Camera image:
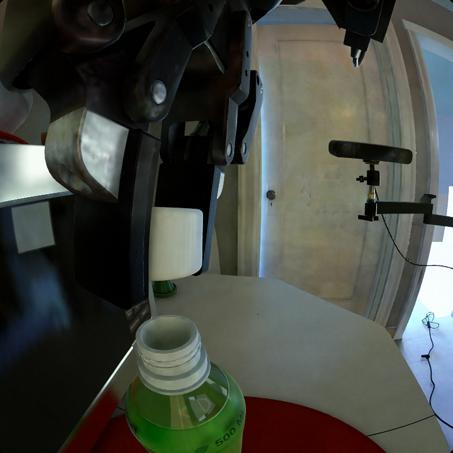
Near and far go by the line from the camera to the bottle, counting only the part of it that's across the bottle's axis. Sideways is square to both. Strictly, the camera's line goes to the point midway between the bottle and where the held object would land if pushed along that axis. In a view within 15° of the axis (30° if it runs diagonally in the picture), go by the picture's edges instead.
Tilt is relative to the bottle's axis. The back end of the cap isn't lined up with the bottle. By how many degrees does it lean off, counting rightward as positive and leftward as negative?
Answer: +6°
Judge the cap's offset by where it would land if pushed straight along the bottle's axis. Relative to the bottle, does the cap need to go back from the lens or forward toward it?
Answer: Back from the lens, 8.7 mm.
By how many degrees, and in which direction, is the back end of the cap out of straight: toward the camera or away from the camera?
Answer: 8°, away from the camera
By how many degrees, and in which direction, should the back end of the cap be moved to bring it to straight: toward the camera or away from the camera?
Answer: 8°, toward the camera
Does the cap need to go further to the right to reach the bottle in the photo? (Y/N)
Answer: Y
